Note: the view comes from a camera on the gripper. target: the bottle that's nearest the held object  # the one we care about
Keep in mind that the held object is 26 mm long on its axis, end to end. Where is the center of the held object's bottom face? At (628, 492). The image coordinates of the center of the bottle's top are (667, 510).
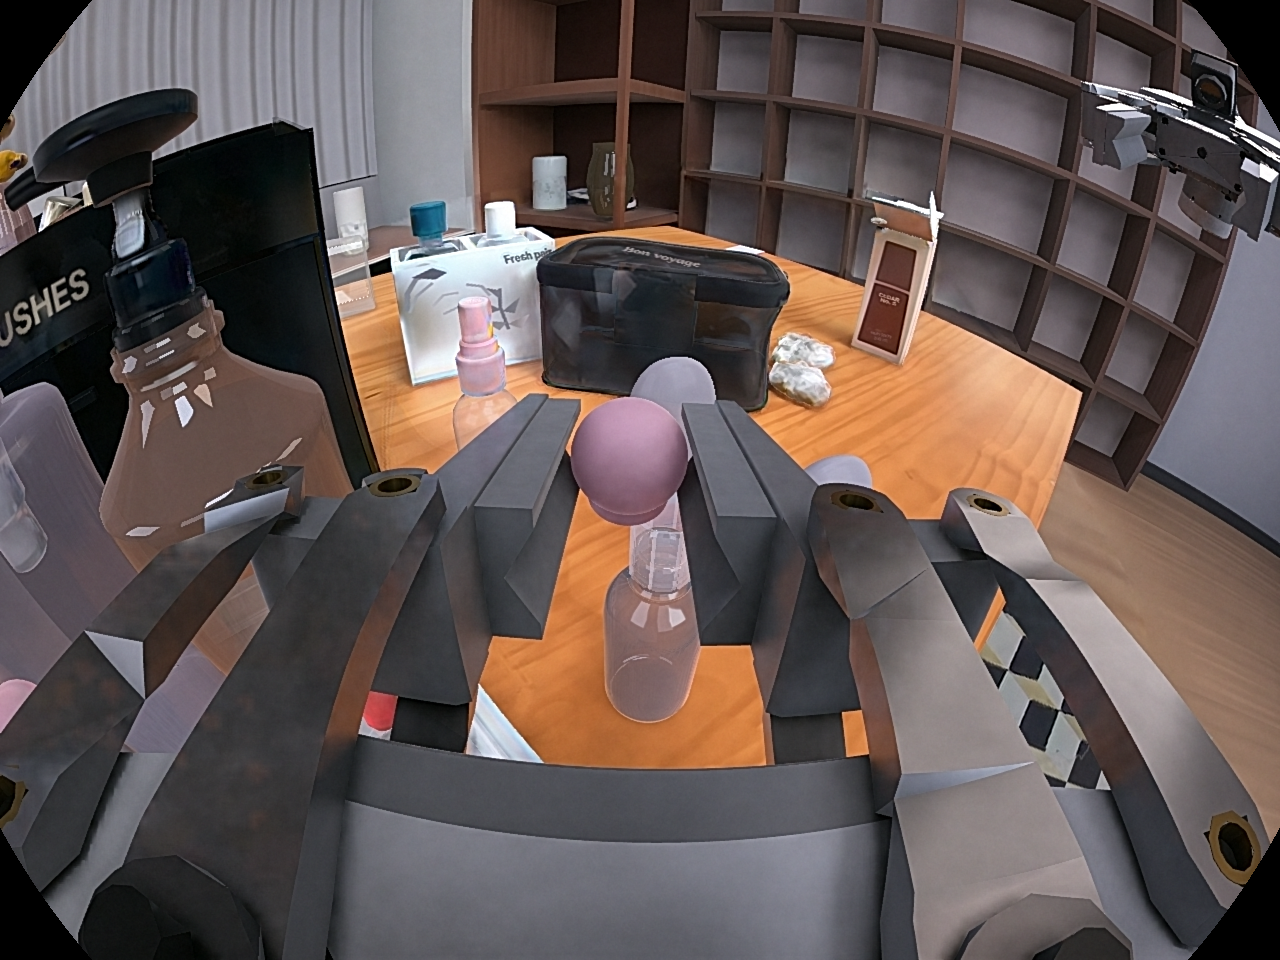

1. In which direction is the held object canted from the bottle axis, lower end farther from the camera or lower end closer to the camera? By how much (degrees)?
farther, 13°
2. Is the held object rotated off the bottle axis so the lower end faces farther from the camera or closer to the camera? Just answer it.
farther
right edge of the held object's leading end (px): (668, 495)
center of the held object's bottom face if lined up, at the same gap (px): (669, 493)
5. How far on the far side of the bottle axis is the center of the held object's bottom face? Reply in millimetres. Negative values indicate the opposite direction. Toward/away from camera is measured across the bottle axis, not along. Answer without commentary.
-0.7
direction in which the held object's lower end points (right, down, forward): [-0.04, 0.62, 0.78]
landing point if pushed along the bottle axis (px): (627, 509)
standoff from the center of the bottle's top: 5.3 mm
